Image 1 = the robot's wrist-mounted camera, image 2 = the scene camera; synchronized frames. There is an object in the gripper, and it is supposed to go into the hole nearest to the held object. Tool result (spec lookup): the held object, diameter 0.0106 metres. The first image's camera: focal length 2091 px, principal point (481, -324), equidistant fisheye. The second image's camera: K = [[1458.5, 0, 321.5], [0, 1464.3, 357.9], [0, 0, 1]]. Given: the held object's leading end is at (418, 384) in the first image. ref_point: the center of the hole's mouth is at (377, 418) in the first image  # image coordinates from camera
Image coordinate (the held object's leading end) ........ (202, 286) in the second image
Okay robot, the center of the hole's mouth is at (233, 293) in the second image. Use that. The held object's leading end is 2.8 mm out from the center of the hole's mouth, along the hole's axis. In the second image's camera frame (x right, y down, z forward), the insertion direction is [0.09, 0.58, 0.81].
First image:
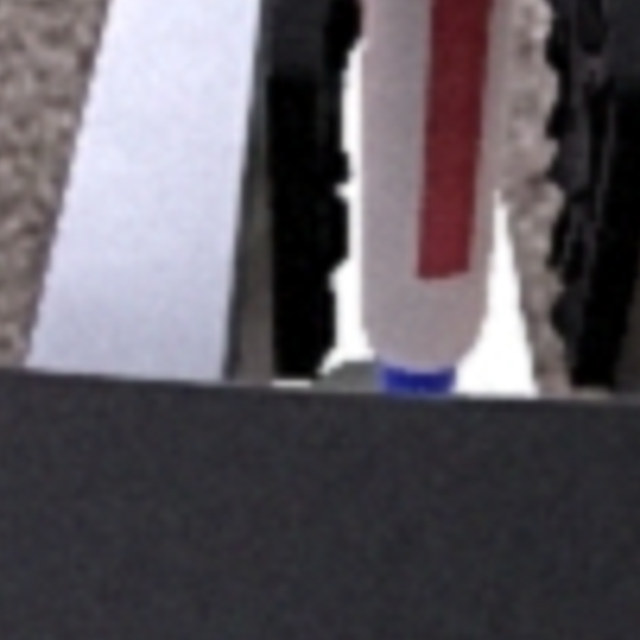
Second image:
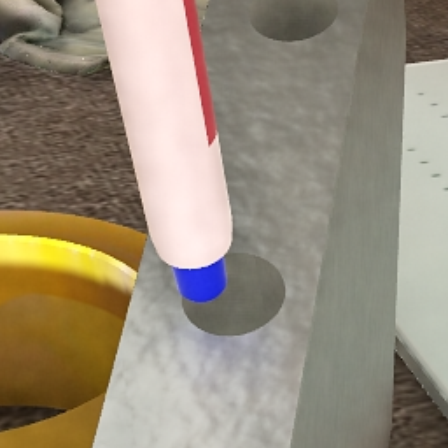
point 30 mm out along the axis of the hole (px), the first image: (381, 167)
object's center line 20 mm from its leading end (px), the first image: (426, 238)
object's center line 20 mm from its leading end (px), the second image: (180, 174)
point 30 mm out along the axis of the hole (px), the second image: (198, 136)
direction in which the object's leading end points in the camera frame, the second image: [0.08, 0.65, 0.76]
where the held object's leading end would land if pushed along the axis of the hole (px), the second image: (206, 299)
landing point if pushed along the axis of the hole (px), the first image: (417, 405)
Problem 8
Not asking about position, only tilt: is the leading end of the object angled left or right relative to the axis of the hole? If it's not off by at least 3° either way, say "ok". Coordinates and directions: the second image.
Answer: ok
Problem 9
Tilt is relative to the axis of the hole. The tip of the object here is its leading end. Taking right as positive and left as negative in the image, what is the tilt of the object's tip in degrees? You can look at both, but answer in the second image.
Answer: -1.7°
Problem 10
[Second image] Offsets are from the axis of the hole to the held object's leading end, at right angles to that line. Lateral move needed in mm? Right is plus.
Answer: 4 mm
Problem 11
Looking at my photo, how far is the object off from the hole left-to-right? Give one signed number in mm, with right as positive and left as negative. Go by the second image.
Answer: -4 mm
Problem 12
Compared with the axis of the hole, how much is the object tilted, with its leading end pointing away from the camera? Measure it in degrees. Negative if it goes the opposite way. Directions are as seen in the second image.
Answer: -4.9
